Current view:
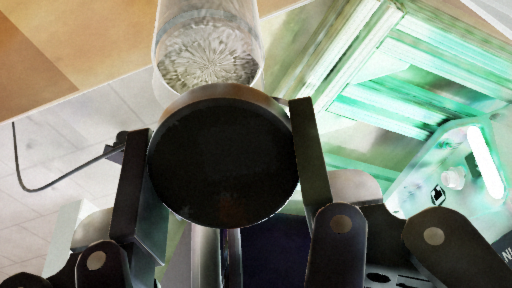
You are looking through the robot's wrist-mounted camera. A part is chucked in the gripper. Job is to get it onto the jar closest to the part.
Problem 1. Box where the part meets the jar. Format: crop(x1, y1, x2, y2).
crop(110, 0, 390, 280)
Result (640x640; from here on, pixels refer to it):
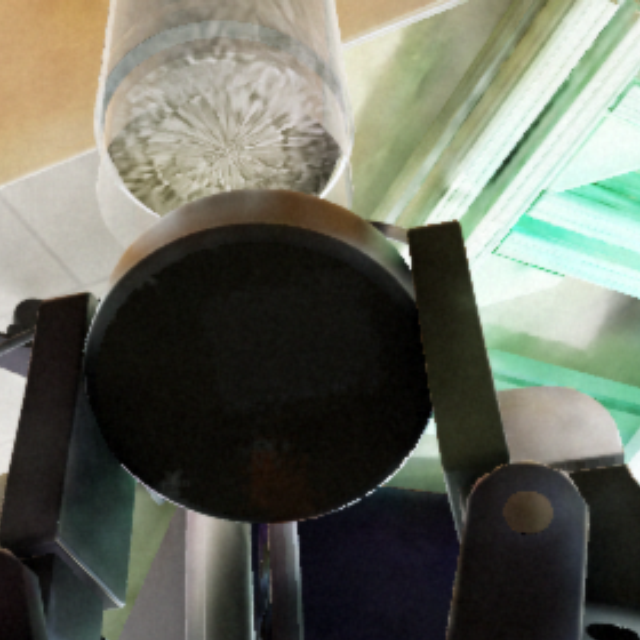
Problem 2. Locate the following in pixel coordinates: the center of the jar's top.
(226, 151)
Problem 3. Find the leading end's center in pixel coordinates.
(265, 341)
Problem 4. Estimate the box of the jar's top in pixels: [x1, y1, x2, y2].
[112, 52, 339, 234]
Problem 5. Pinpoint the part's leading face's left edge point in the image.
(100, 341)
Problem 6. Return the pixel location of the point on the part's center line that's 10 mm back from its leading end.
(262, 381)
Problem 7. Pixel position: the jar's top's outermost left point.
(111, 152)
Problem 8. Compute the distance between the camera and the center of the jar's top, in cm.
15.9 cm
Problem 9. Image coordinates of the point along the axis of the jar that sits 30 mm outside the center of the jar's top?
(228, 280)
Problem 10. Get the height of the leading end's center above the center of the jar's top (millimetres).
41.7
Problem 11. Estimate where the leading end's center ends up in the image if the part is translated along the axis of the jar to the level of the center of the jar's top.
(256, 151)
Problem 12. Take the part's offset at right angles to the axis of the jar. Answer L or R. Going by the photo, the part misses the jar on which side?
R
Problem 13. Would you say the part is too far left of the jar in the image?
No
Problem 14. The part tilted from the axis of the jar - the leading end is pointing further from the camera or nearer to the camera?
Further
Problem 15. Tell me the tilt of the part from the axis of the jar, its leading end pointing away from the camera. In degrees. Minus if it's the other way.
19.5
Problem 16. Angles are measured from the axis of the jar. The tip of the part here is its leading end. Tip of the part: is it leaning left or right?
Right.
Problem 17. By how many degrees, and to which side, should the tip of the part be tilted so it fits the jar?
3.9° to the left
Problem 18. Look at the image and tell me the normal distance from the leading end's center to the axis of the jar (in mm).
4.9
